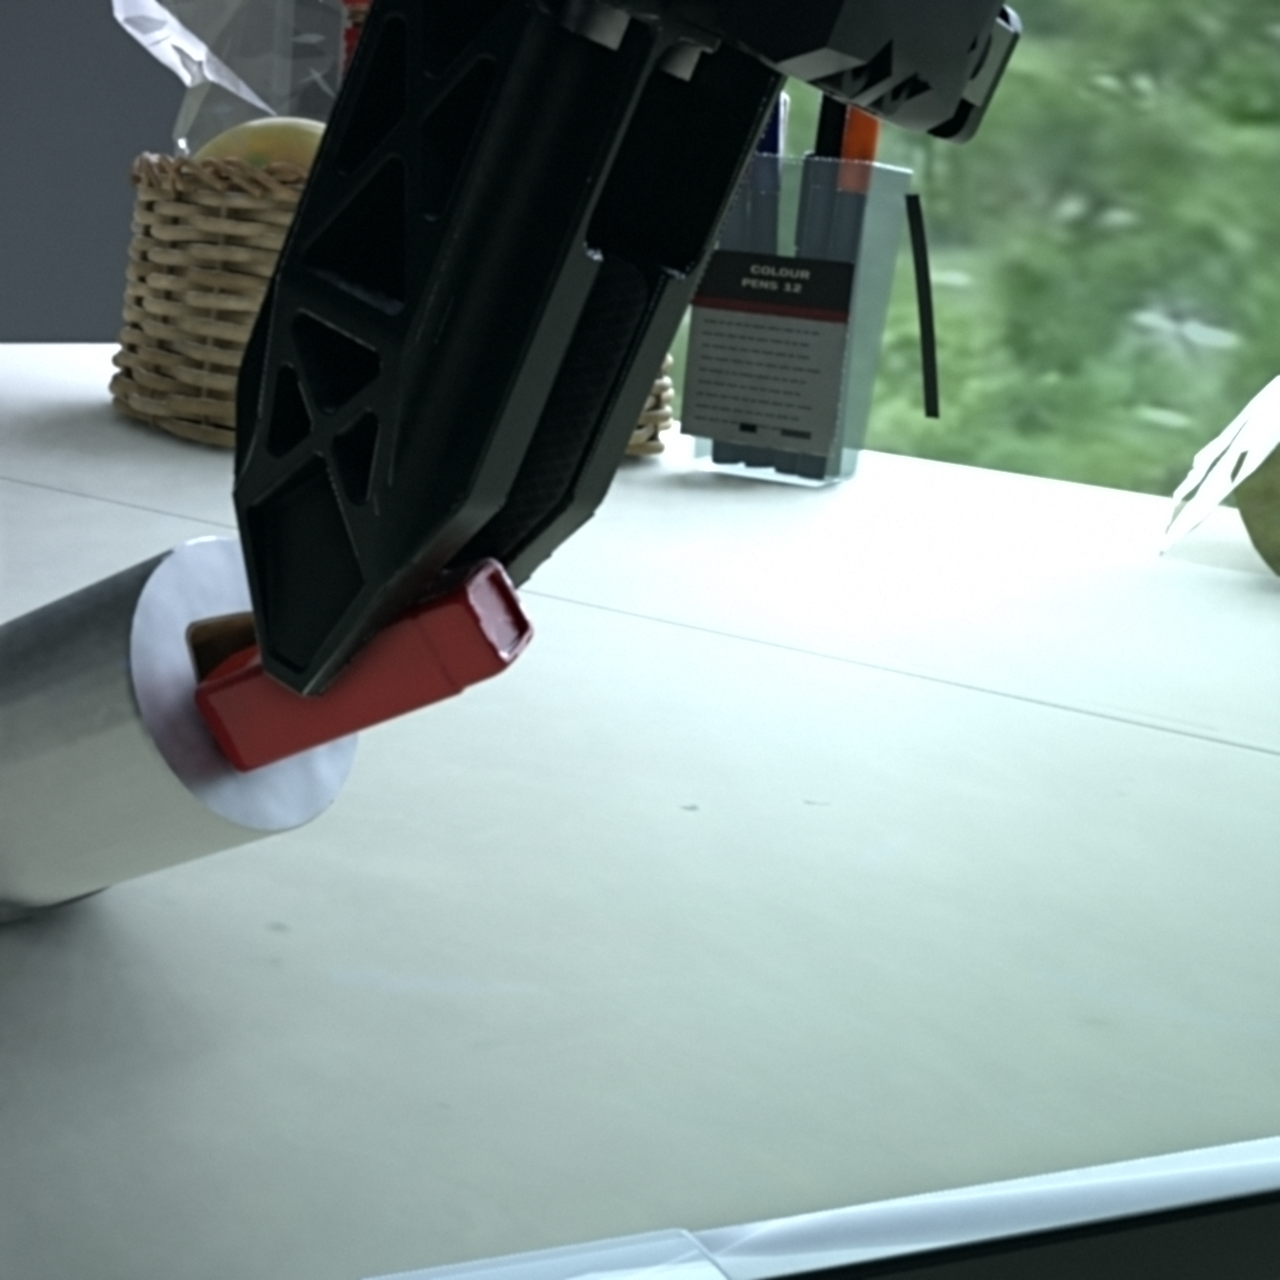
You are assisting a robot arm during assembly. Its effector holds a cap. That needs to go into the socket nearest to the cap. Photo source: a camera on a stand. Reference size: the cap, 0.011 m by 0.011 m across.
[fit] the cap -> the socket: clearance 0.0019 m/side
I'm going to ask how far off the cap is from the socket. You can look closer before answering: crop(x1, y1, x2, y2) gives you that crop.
crop(0, 470, 570, 1040)
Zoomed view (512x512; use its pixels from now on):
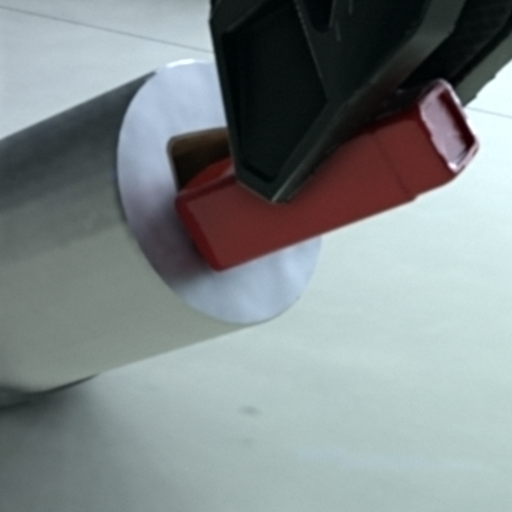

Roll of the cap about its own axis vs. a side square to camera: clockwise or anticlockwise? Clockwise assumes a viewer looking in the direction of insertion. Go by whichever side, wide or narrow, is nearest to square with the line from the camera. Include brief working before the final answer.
Across its leading end, its midline runs from (190, 180) to (237, 257)
Square to the camera, that would run from (197, 176) to (231, 261)
So it's rolled about 15° anticlockwise
So: Anticlockwise

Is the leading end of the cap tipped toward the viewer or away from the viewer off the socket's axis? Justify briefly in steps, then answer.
If it were straight, the cap would be seen about 45° from end-on
It's seen about 51° from end-on
Its rear end leans 51 - 45 = 6° away from the viewer, so its leading end points toward the viewer
So: Toward

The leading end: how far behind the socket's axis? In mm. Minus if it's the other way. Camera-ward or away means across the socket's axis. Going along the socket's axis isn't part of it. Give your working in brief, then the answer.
Leading end at (214, 218), socket at (226, 190)
Gap along the axis ≈ 1.2 mm
Pushed straight in, it lands at (207, 221)
Its miss has a component of 28.6 px toward the viewer
Scale that way ≈ 5.93 px/mm
Offset = 28.6 / 5.93 = 4.8 mm
So: -4.8

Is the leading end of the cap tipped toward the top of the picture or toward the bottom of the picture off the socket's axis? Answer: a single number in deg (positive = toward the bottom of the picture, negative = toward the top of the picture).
1

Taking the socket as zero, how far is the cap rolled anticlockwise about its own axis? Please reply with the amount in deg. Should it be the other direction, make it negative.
21

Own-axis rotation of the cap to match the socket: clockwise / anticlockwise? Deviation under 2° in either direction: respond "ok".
Clockwise

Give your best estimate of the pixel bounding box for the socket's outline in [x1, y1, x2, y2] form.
[165, 126, 283, 258]

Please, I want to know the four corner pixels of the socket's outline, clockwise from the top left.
(165, 140), (250, 126), (283, 237), (200, 258)

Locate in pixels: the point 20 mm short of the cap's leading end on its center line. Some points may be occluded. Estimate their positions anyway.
(344, 168)

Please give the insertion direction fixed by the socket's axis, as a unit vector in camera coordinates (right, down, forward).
[-0.79, 0.27, 0.55]

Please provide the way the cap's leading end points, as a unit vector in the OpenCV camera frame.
[-0.84, 0.31, 0.45]

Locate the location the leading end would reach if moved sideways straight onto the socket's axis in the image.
(233, 188)

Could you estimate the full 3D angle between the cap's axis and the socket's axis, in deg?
7
